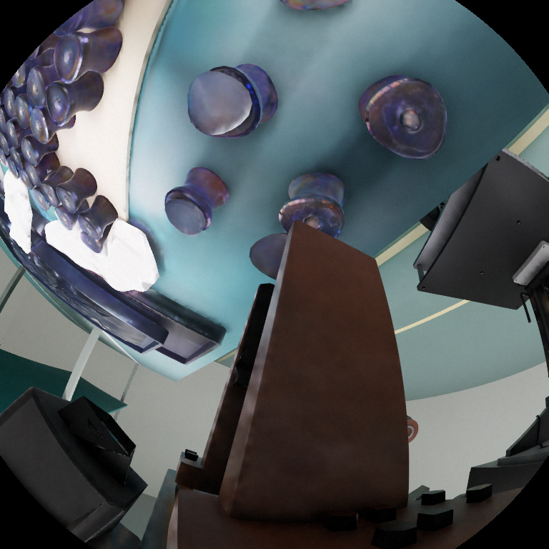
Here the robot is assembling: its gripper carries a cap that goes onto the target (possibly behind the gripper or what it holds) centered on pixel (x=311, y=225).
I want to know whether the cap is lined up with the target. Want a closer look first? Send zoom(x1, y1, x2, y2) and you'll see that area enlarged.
zoom(200, 160, 390, 350)
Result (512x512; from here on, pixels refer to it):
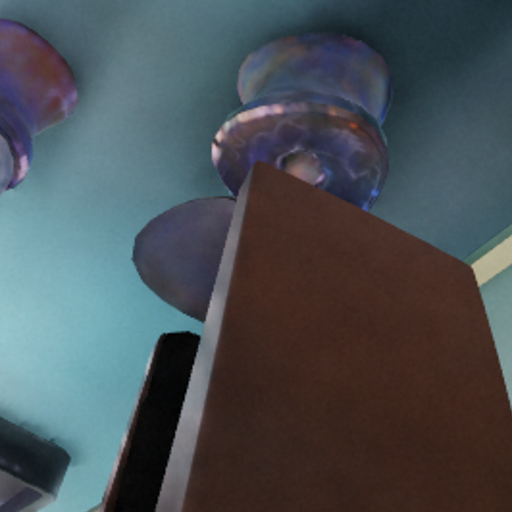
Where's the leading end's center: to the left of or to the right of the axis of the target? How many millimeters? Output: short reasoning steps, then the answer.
Leading end at [216, 263], target at [300, 175]
Gap along the axis ≈ 13.7 mm
Pushed straight on, it lands at [239, 191]
Its miss has a component of 55.0 px left
Scale that way ≈ 7.51 px/mm
Offset = 55.0 / 7.51 = 7.3 mm
Final answer: 7.3 mm left
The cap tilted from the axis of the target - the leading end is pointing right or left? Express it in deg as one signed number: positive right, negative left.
2
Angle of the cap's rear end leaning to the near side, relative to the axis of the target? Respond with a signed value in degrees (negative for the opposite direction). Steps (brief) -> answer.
If it were straight, the cap would be seen about 49° from end-on
It's seen about 41° from end-on
Its rear end leans 49 - 41 = 8° to the near side, so its leading end points to the far side
Final answer: 8
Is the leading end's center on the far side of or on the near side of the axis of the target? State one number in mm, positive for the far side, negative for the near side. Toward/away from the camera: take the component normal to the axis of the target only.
5.5
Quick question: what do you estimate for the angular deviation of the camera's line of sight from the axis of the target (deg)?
39
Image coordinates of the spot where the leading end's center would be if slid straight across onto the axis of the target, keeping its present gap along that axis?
[284, 249]
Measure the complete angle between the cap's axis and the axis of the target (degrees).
9
